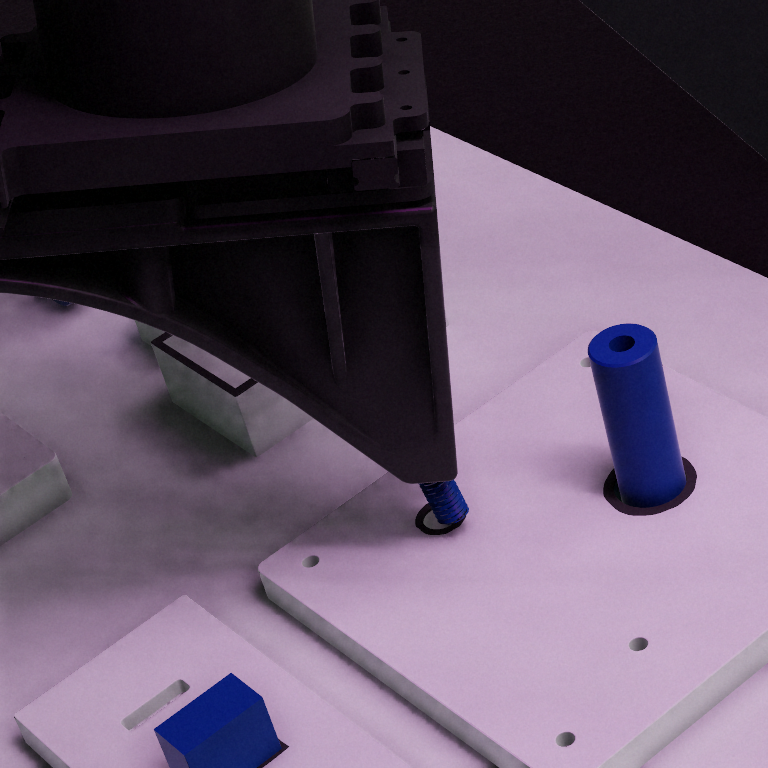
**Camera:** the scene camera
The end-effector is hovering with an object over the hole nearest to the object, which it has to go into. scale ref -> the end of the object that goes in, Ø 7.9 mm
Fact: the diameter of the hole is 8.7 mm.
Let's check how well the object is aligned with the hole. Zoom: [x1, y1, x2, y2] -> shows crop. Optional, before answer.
[390, 460, 520, 590]
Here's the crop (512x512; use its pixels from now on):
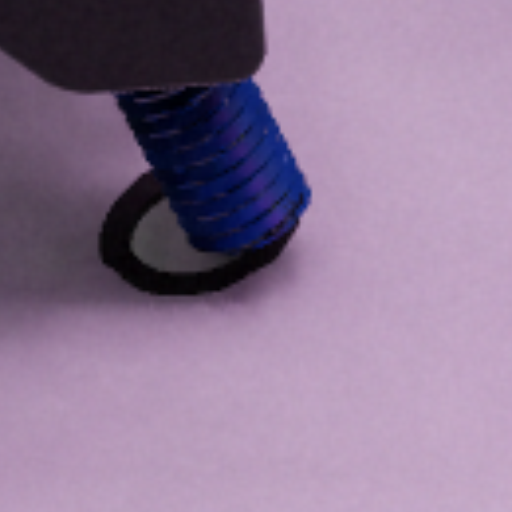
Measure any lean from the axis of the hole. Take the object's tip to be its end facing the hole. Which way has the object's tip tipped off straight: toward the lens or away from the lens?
Toward the lens, by 10°.
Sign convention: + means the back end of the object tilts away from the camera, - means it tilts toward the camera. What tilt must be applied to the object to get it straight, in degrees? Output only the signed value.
-10
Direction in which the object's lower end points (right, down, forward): [0.41, 0.80, 0.44]
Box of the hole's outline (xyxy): [128, 174, 271, 273]
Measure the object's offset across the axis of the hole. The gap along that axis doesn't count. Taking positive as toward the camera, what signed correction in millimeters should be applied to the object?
-5.6 mm
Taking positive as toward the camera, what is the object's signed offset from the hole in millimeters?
+5.6 mm
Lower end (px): [251, 218]
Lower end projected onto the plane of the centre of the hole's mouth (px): [265, 268]
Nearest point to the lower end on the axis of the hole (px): [185, 174]
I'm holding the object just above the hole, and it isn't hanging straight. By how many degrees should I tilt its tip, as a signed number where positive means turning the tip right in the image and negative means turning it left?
-10°
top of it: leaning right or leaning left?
left
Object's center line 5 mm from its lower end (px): [217, 152]
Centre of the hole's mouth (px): [199, 223]
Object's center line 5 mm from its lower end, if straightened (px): [232, 155]
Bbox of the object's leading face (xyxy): [189, 175, 312, 260]
